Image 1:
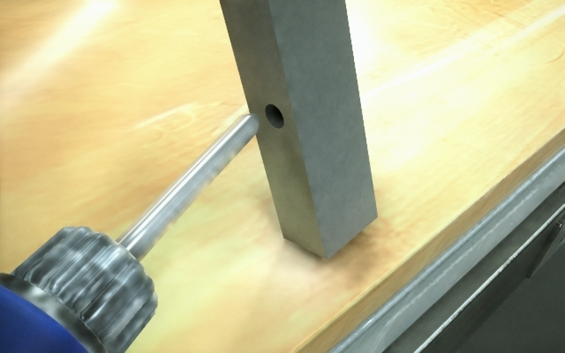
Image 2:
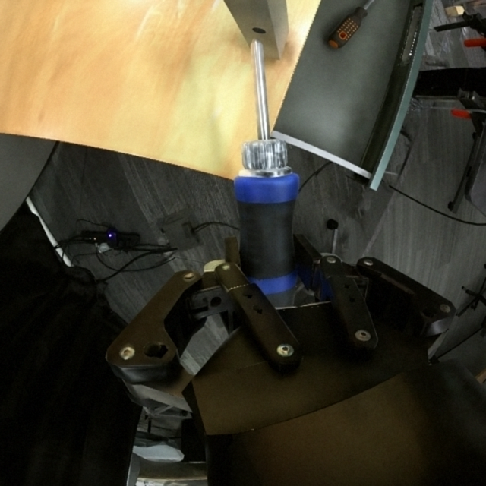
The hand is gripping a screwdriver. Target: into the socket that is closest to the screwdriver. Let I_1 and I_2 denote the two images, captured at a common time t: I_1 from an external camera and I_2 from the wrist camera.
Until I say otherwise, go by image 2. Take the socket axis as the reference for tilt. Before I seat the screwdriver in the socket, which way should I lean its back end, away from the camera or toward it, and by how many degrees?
Away from the camera, by 2 degrees.
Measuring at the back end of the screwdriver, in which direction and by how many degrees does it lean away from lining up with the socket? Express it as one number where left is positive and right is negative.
-19°
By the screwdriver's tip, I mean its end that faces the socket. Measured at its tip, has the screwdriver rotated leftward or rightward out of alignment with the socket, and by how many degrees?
Leftward, 19°
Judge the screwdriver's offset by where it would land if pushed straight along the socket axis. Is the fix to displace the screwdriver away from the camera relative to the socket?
Yes
